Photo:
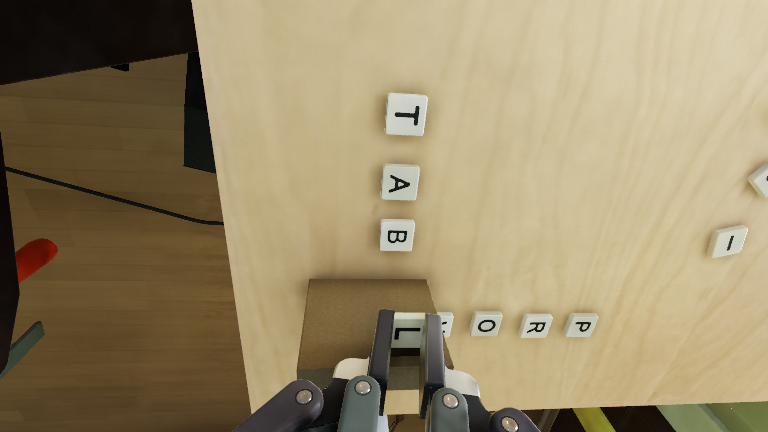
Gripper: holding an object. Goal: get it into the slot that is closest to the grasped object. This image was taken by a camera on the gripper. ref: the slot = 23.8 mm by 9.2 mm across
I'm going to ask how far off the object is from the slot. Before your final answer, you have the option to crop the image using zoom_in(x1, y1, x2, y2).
zoom_in(350, 290, 460, 400)
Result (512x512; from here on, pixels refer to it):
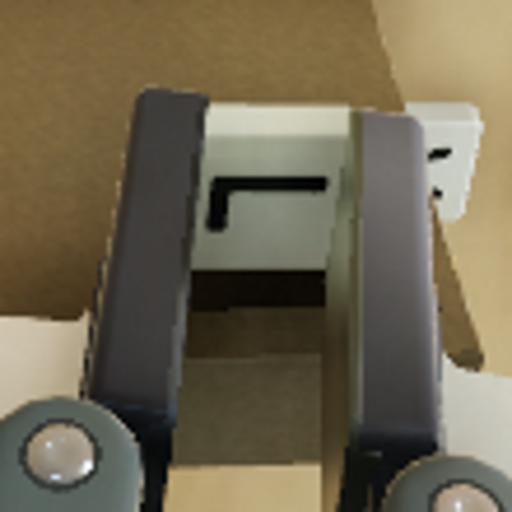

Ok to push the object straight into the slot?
Yes. It's lined up and straight, so guide it straight in.

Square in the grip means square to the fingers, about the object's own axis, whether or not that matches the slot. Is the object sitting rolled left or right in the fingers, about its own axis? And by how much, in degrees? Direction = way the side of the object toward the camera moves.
right, 9°

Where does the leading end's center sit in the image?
(254, 256)

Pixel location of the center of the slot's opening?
(234, 272)

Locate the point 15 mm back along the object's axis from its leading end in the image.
(270, 146)

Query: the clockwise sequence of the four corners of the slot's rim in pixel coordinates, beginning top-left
(113, 239), (341, 236), (358, 307), (120, 311)

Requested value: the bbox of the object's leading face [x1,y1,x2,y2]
[160, 240, 348, 272]

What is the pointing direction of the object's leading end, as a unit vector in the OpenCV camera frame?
[-0.07, 0.87, 0.48]

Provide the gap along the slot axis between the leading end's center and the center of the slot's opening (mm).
2.7 mm

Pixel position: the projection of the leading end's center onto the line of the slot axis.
(236, 253)

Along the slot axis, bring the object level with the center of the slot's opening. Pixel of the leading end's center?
(251, 275)

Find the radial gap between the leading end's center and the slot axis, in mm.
1.8 mm
